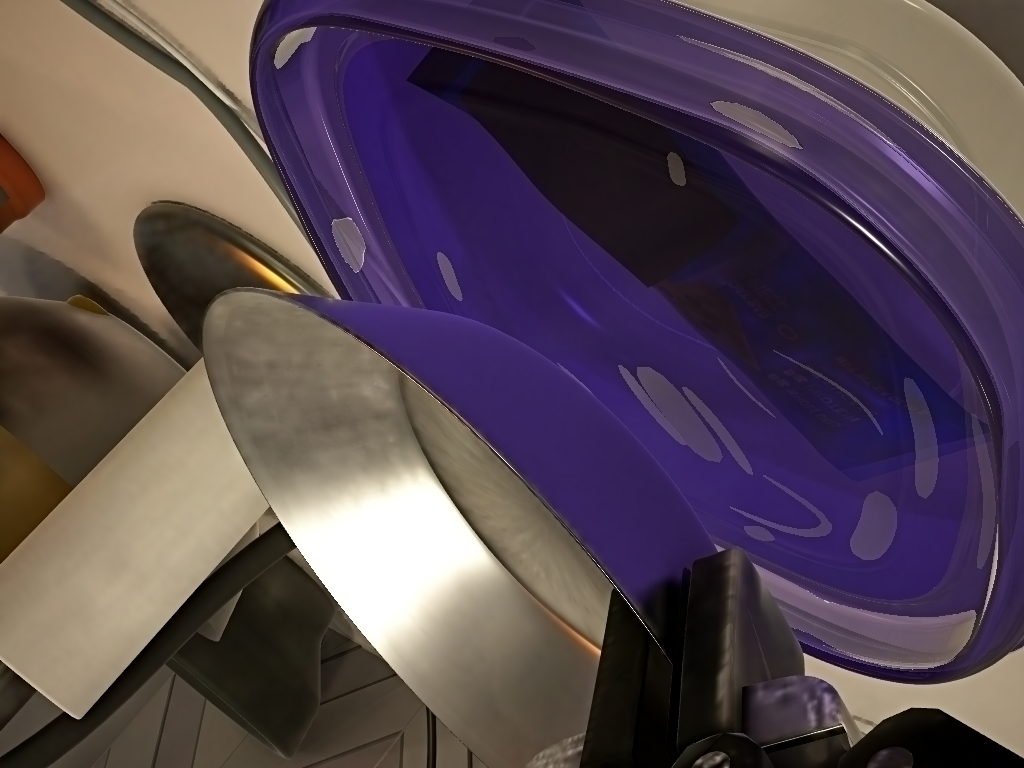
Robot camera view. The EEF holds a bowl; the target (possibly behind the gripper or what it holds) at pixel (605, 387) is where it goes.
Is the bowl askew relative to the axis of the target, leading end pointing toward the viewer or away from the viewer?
Away
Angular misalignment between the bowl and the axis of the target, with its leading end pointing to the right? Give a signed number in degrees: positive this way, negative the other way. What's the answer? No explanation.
+9
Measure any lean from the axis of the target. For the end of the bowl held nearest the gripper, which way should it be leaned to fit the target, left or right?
right
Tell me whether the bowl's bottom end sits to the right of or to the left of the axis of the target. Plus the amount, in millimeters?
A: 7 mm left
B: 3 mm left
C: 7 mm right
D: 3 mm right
C
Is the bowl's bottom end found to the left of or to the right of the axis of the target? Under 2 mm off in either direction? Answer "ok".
Right
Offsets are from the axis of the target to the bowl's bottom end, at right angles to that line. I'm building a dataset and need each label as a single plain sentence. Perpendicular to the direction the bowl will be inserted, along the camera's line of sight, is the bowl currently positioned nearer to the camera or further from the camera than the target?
It is positioned nearer to the camera.
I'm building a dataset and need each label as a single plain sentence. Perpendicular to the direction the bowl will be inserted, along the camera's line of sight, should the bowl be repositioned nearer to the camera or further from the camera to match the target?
It should be repositioned further from the camera.
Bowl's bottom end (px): (558, 507)
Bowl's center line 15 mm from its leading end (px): (501, 559)
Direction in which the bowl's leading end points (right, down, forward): [0.70, -0.58, 0.42]
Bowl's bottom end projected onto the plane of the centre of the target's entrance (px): (636, 406)
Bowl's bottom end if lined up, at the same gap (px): (526, 487)
